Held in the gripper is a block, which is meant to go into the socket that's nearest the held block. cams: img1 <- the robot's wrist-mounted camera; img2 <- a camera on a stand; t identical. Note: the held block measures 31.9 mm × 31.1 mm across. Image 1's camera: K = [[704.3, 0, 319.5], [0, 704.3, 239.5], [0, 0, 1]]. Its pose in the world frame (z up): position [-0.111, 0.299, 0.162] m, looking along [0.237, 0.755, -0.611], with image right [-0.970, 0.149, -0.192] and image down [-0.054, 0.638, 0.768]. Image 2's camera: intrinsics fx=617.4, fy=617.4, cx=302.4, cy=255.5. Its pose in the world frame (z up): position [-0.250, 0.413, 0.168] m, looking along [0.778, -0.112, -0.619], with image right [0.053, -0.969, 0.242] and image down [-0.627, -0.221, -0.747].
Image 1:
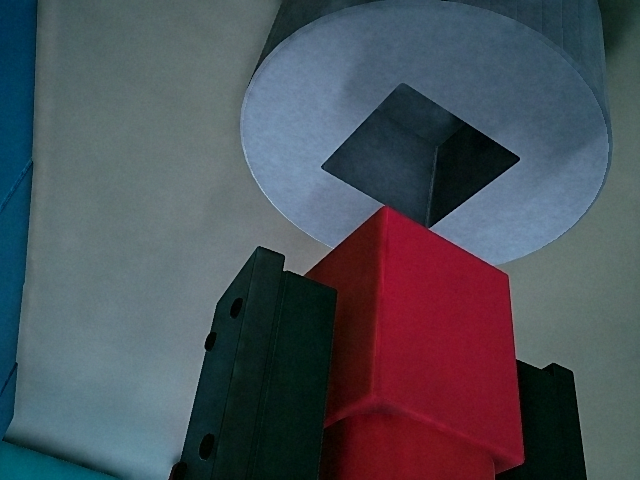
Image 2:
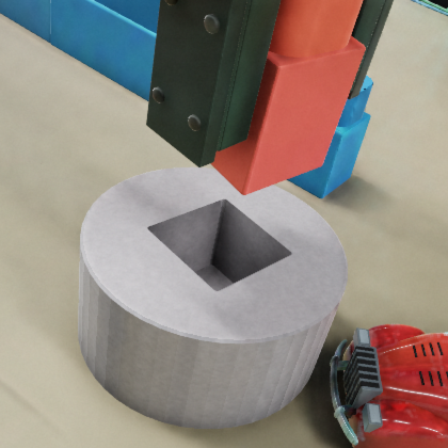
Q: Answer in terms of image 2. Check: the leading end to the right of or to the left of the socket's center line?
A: right

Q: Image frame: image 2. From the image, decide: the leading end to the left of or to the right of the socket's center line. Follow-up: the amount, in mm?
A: right, 2.5 mm

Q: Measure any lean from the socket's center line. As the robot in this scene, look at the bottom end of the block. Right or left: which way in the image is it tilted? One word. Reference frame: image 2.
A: left

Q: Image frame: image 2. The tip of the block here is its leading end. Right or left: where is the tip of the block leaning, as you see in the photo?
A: left

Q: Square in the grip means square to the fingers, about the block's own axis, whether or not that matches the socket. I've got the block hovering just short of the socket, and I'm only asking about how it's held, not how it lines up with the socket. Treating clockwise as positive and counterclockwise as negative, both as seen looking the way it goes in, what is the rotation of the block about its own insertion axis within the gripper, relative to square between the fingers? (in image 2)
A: 7°

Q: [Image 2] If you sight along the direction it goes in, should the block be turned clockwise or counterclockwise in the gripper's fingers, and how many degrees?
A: Counterclockwise, 7 degrees

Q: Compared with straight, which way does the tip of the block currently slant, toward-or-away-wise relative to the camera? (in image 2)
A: Away from the camera

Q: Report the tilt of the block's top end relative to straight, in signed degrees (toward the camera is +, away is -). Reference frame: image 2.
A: +5°

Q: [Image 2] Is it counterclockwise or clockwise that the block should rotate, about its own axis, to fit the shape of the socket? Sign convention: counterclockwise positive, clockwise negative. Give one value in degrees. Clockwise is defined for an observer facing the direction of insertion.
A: 2
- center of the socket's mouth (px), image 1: [416, 163]
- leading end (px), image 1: [397, 280]
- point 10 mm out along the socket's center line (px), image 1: [411, 194]
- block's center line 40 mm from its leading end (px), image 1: [389, 470]
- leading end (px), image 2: [249, 147]
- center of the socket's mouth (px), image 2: [221, 241]
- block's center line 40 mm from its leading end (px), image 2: [284, 16]
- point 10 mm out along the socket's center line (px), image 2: [226, 216]
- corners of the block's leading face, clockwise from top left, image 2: [172, 127], [255, 106], [323, 166], [242, 196]
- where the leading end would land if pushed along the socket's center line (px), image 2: [228, 243]
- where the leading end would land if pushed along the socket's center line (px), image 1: [416, 155]

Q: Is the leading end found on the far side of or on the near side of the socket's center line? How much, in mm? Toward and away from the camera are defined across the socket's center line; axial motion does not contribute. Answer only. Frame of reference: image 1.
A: near side, 2.5 mm

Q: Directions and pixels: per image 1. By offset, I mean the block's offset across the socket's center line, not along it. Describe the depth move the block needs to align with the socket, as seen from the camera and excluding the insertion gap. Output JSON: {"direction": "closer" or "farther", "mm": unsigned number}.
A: {"direction": "farther", "mm": 2.5}
